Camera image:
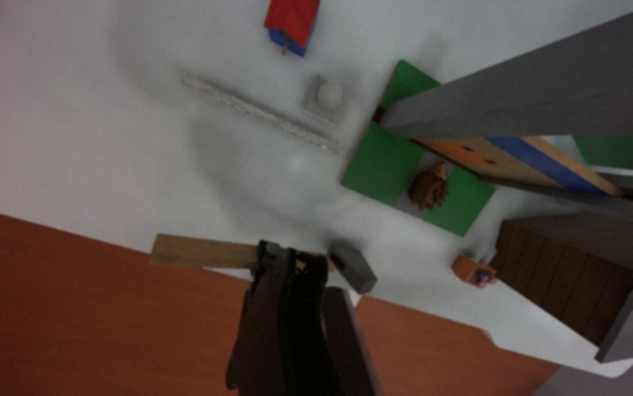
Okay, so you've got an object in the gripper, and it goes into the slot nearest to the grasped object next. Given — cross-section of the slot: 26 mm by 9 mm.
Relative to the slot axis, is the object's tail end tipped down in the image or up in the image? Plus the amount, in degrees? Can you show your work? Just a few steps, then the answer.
Leading end at [328, 262]
50 mm back along its center line: [290, 259]
If it were straight, that would be at [289, 265]
The difference has a component of 5.6 px up in the image
At about 1.14 px/mm, that's 5.6 / 1.14 = 4.9 mm
Its tail end leans asin(4.9 / 50) = 6° that way, so its leading end points down in the image
Answer: Up, 6°
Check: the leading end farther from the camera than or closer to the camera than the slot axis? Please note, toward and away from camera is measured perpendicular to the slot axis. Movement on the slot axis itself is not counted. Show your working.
Leading end at [328, 262], slot at [337, 261]
Gap along the axis ≈ 21.8 mm
Pushed straight in, it lands at [341, 261]
Its miss has a component of 4.7 px closer to the camera
Scale that way ≈ 0.63 px/mm
Offset = 4.7 / 0.63 = 7.5 mm
Answer: Closer
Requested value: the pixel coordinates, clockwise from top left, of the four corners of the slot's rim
[332, 251], [345, 265], [342, 271], [329, 257]
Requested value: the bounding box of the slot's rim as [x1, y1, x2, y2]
[329, 251, 345, 271]
